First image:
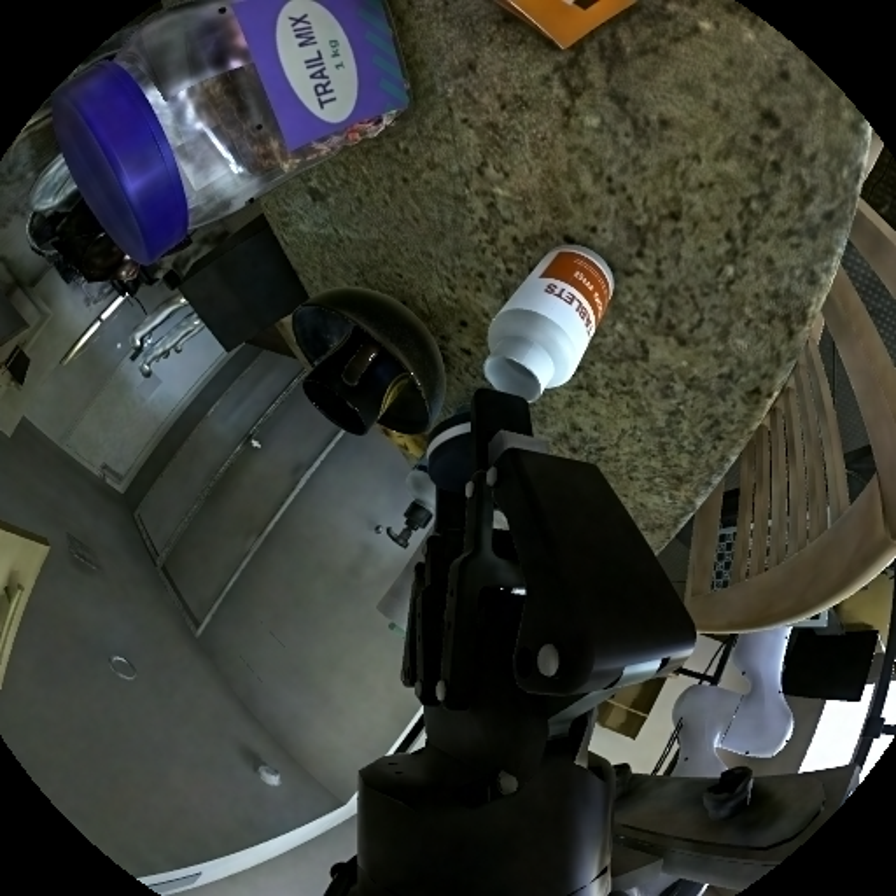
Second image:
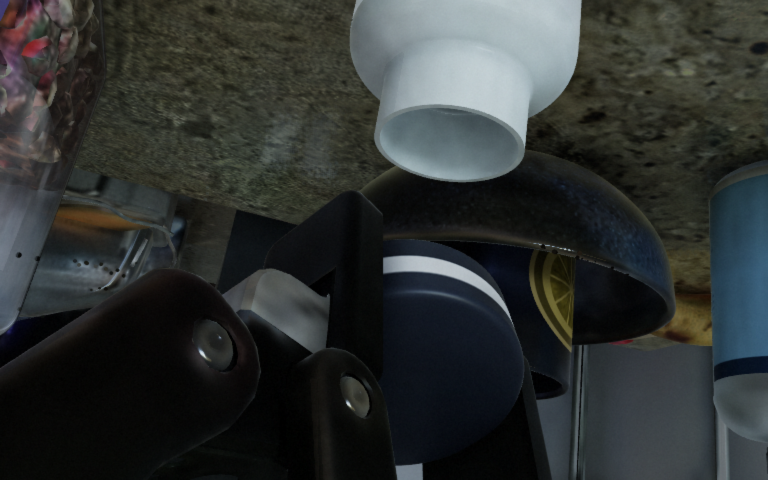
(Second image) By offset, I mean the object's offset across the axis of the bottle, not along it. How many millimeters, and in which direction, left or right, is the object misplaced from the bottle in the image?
4.7 mm, left
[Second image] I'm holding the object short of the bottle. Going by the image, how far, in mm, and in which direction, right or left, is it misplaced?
4.7 mm, left
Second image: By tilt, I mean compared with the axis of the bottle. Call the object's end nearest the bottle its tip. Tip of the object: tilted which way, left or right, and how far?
11.3° to the left
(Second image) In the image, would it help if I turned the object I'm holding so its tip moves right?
Yes
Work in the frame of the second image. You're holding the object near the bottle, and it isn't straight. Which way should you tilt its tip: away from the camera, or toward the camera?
toward
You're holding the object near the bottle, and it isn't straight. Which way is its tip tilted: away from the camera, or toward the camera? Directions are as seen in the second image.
away
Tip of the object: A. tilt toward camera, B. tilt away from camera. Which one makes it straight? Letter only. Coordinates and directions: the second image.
A
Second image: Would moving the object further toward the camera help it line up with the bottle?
No
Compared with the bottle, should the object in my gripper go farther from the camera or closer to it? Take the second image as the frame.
It should go farther from the camera.
